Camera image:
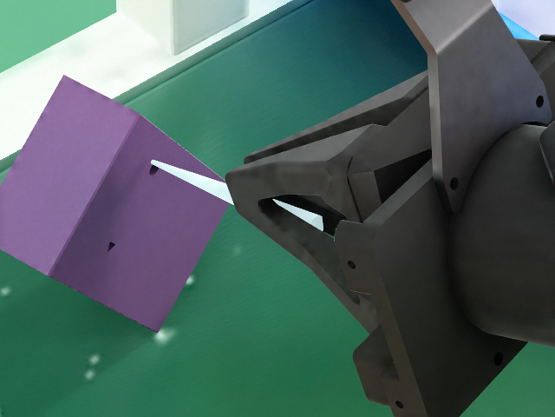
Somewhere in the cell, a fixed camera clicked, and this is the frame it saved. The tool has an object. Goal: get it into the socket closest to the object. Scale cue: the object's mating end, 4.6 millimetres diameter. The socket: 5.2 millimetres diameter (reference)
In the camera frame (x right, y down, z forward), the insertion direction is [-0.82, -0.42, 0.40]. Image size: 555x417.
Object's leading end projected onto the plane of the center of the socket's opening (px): (144, 157)
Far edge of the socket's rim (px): (157, 170)
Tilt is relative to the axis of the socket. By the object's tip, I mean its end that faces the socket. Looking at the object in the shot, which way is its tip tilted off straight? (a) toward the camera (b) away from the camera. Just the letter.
b
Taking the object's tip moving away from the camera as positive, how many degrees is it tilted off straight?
9°
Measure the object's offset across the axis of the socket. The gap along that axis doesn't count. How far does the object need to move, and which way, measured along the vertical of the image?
2 mm toward the bottom
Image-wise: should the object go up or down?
Down
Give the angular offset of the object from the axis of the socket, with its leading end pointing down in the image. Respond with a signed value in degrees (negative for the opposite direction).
4
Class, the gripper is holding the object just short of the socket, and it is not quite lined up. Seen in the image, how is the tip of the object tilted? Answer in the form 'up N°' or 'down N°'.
down 4°
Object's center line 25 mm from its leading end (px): (212, 186)
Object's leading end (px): (152, 161)
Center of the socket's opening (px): (154, 168)
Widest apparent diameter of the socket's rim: 16 px
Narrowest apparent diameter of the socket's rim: 7 px
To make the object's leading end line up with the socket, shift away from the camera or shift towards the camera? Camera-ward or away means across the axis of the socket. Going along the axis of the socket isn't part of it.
Away
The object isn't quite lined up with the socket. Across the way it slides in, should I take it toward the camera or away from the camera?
away
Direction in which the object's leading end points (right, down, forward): [-0.78, -0.32, 0.54]
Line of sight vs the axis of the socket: 63 degrees
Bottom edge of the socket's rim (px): (150, 176)
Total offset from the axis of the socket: 9 mm
